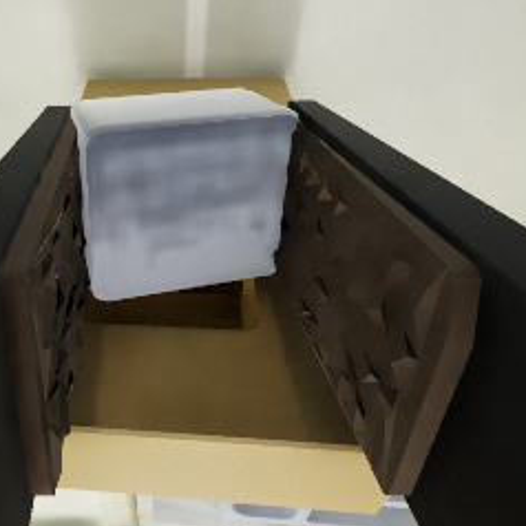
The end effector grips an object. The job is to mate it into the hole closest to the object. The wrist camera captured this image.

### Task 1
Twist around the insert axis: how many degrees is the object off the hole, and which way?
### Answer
19°, counterclockwise

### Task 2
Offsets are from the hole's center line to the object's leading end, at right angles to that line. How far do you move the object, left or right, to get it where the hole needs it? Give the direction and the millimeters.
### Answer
3.3 mm left

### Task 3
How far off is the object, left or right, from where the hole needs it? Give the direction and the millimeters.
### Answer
3.3 mm right

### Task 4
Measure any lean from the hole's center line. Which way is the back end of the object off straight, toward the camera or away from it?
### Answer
Away from the camera, by 15°.

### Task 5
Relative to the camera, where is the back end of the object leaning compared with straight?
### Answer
Away from the camera

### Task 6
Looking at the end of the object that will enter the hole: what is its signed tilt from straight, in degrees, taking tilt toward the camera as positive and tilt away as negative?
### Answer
15°

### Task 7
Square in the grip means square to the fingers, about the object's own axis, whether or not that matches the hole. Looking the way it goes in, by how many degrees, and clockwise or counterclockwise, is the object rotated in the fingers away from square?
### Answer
It's rotated 14° counterclockwise away from square.
